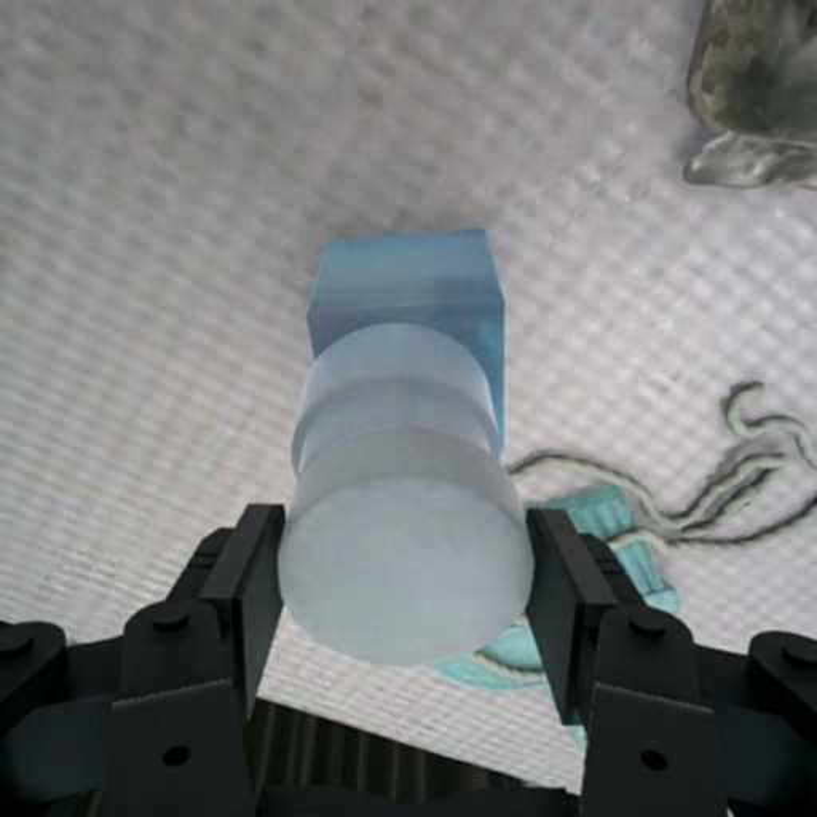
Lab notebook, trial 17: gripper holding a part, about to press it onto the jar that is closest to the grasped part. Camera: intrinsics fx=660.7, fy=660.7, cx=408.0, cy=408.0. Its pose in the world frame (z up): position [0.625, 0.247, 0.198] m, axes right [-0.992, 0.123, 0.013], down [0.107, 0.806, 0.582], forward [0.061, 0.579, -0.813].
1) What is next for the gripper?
Swing the part's back end 5° to the far side, pivoting on its leading end. Shift the part 2.1 mm left and 0.9 mm to the near side. Then slide it straight on.

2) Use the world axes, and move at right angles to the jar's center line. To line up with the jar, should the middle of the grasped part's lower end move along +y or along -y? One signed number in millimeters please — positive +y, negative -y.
-1.1

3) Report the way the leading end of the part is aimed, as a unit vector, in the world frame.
[0.00, 0.10, -1.00]

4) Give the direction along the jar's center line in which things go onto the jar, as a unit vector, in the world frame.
[0.00, 0.00, -1.00]

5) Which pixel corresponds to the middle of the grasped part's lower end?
(405, 521)

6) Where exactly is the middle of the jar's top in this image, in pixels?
(396, 508)

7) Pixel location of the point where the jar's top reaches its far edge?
(396, 577)

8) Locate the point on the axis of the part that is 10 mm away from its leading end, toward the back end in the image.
(405, 553)

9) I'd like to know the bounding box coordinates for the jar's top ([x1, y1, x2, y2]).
[295, 428, 496, 575]

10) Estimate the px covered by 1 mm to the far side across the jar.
3.3

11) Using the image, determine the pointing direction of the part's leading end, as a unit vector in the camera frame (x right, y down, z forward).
[0.00, -0.50, 0.86]

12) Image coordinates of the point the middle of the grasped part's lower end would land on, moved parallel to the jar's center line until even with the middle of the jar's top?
(405, 511)
